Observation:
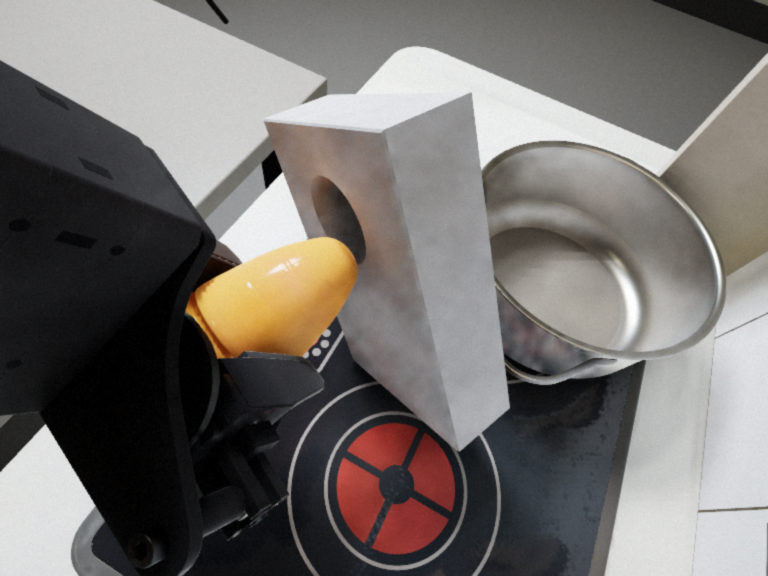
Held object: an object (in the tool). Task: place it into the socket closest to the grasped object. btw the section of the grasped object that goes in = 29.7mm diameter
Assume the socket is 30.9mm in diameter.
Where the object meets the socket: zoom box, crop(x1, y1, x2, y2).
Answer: crop(150, 20, 500, 370)
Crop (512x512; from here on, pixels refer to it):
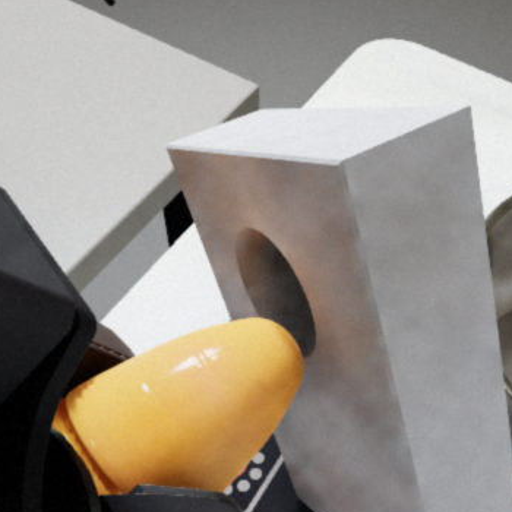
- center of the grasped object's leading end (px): [292, 337]
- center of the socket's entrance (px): [274, 294]
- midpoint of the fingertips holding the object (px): [155, 463]
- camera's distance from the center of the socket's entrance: 14.1 cm
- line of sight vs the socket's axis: 68°
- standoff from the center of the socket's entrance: 0.003 m
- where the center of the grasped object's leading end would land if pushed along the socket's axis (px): [304, 331]
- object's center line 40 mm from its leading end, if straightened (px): [119, 432]
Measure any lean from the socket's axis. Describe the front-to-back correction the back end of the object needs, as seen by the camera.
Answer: Leaning toward the camera
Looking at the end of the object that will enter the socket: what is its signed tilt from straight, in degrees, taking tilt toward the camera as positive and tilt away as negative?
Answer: 17°
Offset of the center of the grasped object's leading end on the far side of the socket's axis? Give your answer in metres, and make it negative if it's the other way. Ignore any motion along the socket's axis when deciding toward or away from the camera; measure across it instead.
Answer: -0.005
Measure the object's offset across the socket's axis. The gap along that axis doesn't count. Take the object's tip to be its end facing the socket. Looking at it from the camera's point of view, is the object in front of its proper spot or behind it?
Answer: front
